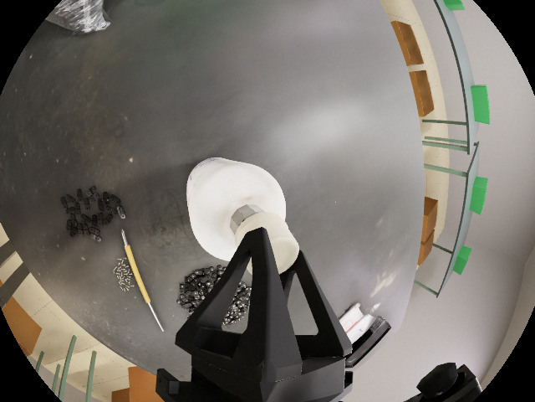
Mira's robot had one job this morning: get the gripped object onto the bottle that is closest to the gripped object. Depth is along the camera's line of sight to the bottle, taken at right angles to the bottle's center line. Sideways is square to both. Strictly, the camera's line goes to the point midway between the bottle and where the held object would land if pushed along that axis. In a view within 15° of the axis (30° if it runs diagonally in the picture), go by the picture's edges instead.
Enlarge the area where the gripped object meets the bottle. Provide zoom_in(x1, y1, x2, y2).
zoom_in(210, 180, 310, 280)
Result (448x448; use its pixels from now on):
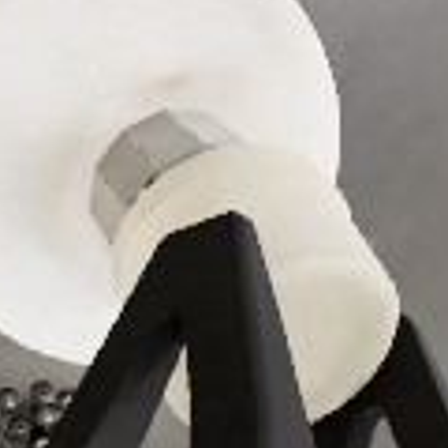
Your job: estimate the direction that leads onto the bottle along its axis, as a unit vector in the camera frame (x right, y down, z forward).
[-0.41, -0.25, 0.88]
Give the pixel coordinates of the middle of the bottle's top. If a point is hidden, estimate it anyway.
x=212, y=235
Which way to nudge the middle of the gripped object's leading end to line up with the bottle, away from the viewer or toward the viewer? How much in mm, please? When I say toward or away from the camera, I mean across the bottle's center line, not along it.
away, 0.1 mm
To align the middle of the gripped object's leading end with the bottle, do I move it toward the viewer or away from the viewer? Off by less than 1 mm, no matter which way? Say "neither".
neither
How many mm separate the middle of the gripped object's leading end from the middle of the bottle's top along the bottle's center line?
5.9 mm
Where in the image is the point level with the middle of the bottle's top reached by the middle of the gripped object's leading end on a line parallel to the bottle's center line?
x=214, y=233
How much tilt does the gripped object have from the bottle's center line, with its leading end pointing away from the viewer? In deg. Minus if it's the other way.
-9
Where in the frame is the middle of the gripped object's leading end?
x=228, y=247
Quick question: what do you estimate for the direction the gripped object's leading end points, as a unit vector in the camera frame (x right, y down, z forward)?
[-0.35, -0.49, 0.80]
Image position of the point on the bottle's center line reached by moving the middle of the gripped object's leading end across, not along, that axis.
x=226, y=250
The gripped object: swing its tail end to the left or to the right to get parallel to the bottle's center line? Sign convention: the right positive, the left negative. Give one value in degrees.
+11
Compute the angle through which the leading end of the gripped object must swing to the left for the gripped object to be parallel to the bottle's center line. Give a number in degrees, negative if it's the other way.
+11
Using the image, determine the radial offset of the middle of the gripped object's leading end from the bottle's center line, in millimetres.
0.5 mm
